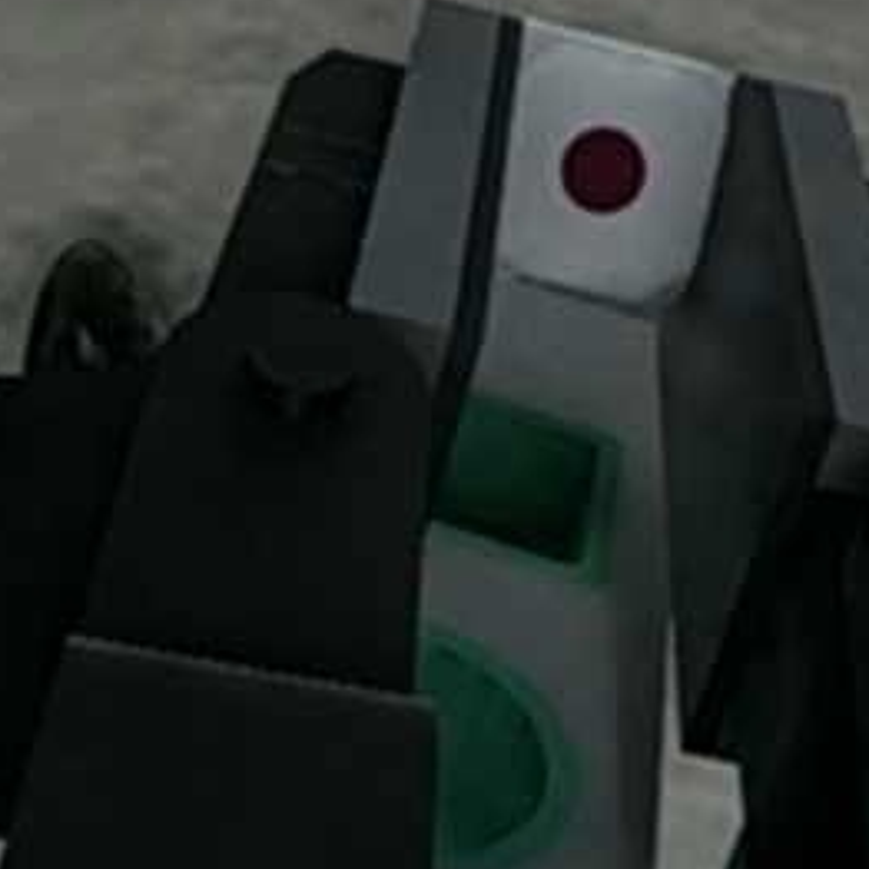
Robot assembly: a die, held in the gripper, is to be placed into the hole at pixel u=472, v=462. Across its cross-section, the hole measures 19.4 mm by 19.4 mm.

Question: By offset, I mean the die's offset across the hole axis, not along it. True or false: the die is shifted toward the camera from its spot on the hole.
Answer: True
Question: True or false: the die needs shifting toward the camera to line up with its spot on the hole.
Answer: False
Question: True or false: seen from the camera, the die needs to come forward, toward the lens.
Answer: False
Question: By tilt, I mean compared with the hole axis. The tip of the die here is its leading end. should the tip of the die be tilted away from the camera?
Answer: yes
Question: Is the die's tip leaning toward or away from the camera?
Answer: It's leaning toward the camera.
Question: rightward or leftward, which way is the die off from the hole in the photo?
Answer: rightward
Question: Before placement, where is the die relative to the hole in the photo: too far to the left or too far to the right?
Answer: It's too far to the right.
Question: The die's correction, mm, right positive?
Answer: -2.0 mm
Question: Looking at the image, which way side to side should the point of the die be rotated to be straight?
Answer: Left
